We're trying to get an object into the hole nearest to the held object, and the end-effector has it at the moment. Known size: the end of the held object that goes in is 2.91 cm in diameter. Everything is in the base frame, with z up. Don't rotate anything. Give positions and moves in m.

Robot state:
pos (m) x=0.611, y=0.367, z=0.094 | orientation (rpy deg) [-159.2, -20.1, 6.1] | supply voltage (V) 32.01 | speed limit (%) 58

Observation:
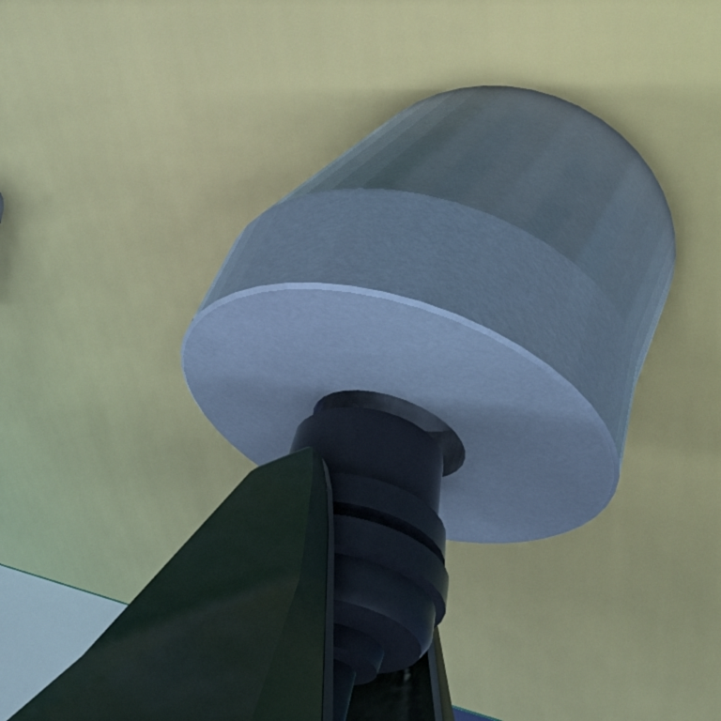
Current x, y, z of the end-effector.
x=0.611, y=0.367, z=0.094
